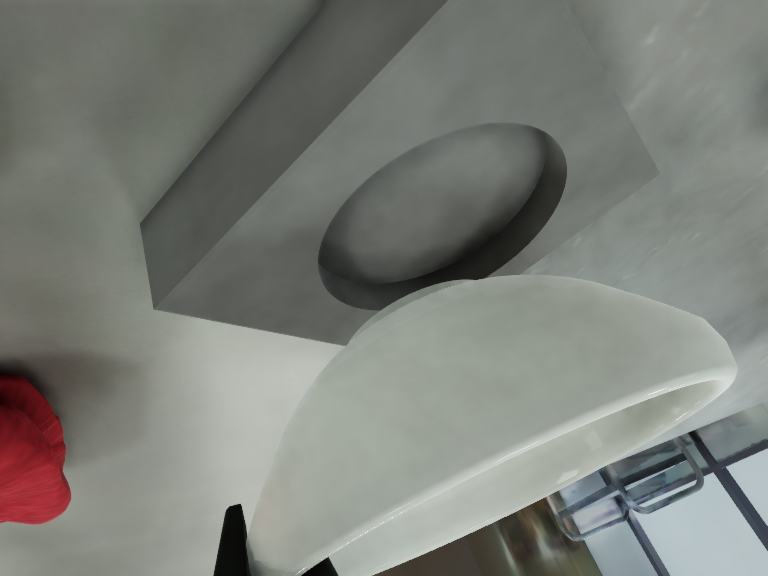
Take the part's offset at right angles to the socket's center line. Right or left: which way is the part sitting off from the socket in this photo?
left
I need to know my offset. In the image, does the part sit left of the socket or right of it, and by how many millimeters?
Left of it, 20.1 mm
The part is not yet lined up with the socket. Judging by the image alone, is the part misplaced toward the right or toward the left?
Toward the left
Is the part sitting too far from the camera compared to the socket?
Yes
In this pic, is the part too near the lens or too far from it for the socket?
Too far
